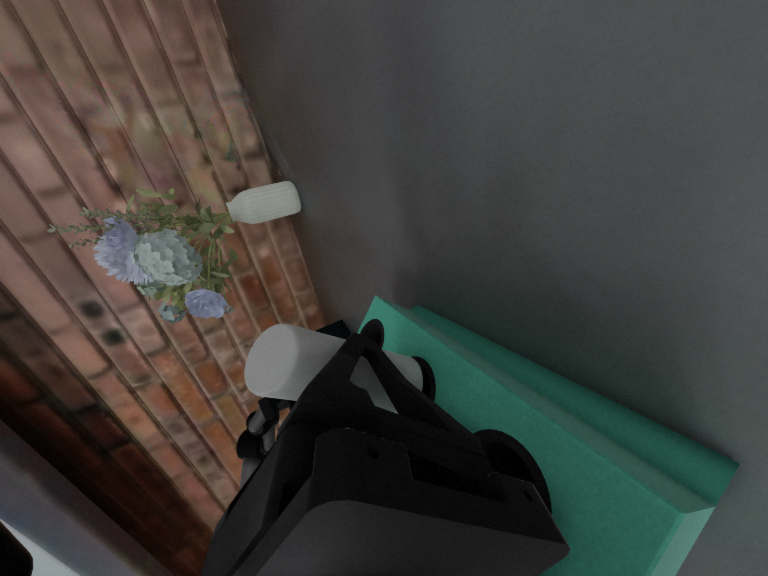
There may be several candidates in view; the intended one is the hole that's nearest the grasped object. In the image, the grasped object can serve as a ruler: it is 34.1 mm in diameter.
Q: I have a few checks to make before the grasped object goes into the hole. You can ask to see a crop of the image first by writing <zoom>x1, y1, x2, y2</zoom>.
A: <zoom>220, 240, 490, 510</zoom>
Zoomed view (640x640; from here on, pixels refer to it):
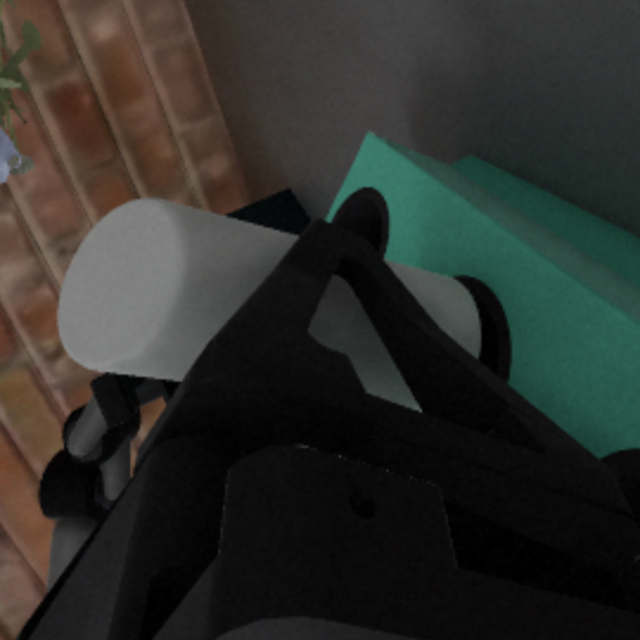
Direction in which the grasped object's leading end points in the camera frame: [0.80, 0.33, 0.51]
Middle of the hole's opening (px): (451, 357)
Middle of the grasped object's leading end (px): (438, 342)

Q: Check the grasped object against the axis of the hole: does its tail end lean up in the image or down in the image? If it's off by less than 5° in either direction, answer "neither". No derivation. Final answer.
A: neither
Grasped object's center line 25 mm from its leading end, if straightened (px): (360, 324)
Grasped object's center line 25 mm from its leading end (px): (360, 326)
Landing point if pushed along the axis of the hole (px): (452, 345)
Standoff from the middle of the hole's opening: 5.0 mm
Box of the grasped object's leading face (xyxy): [398, 277, 483, 413]
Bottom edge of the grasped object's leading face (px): (426, 411)
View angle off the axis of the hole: 49°
